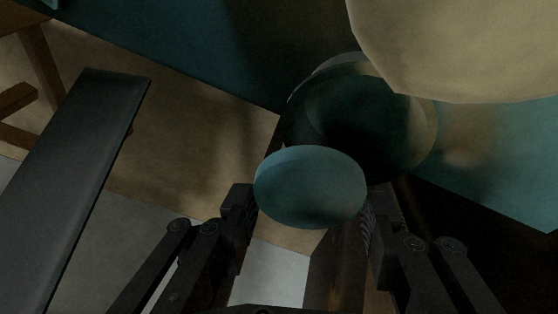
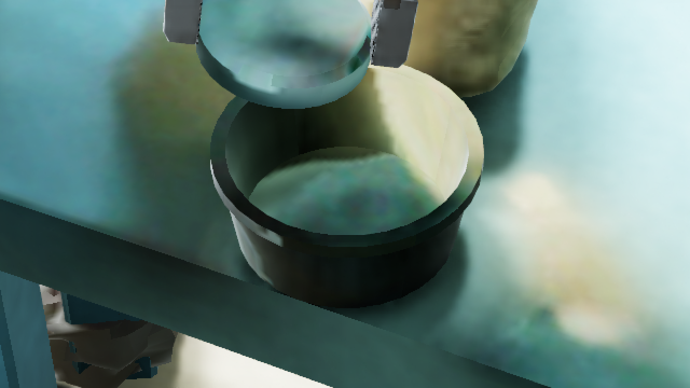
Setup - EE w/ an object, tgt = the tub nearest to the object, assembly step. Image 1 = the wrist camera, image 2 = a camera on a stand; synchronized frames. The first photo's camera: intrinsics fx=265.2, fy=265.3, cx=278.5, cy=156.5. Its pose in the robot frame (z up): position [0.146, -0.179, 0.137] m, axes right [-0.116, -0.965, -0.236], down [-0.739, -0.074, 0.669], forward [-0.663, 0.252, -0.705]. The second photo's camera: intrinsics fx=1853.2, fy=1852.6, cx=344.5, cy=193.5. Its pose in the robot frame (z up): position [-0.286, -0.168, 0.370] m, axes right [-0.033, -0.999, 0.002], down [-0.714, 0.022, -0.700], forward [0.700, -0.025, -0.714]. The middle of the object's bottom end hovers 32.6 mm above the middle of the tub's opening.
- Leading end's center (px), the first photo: (308, 180)
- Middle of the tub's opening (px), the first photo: (352, 136)
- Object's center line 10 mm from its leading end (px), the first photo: (308, 200)
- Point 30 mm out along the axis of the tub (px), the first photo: (349, 182)
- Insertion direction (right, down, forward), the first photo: [0.24, -0.67, 0.70]
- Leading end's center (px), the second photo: (282, 51)
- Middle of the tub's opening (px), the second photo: (346, 146)
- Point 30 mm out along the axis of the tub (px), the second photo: (347, 61)
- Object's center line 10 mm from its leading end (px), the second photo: (286, 22)
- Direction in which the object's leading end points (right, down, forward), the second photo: [-0.13, 0.66, 0.74]
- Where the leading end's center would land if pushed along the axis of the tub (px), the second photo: (285, 145)
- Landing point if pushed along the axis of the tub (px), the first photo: (319, 132)

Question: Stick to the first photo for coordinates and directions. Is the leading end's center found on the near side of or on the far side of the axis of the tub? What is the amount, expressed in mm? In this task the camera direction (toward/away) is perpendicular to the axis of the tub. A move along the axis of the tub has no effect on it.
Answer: 0 mm

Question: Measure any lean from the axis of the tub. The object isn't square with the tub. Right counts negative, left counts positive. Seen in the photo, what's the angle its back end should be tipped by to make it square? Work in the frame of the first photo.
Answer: 7°

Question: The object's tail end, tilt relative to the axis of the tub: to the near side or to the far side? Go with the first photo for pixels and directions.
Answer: Far side

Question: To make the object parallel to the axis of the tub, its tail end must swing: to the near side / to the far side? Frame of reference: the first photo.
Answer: Near side

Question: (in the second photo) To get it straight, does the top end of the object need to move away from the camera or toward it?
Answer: Away

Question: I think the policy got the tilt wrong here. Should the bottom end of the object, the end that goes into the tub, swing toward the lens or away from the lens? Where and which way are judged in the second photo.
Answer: toward
